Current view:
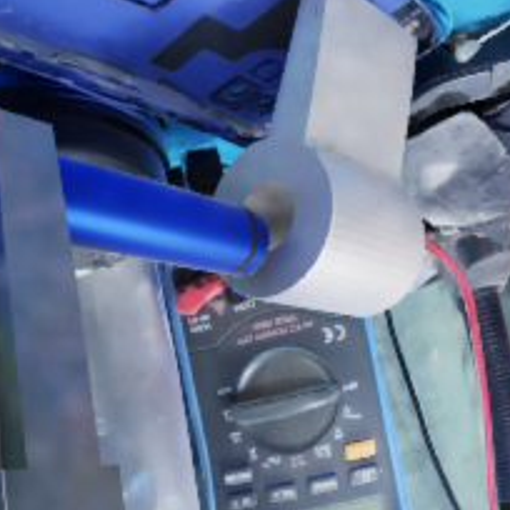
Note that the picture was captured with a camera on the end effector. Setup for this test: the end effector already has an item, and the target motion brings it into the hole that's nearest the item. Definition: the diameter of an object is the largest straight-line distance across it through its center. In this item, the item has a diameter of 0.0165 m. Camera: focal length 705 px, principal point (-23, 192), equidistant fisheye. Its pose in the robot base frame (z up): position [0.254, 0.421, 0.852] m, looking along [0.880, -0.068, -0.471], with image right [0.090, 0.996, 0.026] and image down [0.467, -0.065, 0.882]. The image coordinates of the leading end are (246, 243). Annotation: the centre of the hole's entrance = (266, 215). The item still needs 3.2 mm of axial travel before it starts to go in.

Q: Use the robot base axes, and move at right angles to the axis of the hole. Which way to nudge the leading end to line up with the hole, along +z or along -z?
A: -z
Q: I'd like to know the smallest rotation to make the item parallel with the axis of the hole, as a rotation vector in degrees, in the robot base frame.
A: [2, -1, 3]
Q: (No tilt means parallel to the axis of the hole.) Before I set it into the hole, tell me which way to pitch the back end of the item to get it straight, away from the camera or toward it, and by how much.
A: Away from the camera by 4°
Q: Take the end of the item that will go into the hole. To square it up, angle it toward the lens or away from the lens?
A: Toward the lens
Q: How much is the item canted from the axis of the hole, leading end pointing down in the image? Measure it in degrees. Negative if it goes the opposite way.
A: -1
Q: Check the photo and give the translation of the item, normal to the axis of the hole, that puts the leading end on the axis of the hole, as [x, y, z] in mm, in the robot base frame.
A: [-4.4, 3.0, -5.5]
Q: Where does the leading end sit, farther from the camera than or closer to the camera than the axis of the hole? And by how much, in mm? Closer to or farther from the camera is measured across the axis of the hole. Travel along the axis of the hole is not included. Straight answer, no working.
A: farther, 1.2 mm
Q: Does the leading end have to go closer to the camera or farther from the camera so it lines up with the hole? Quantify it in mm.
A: closer, 1.2 mm
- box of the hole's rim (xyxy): [239, 180, 294, 251]
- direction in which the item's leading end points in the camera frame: [0.85, 0.19, 0.49]
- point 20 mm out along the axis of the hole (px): (210, 199)
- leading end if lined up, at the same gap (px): (257, 213)
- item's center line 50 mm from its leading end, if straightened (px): (79, 200)
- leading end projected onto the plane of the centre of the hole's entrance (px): (254, 245)
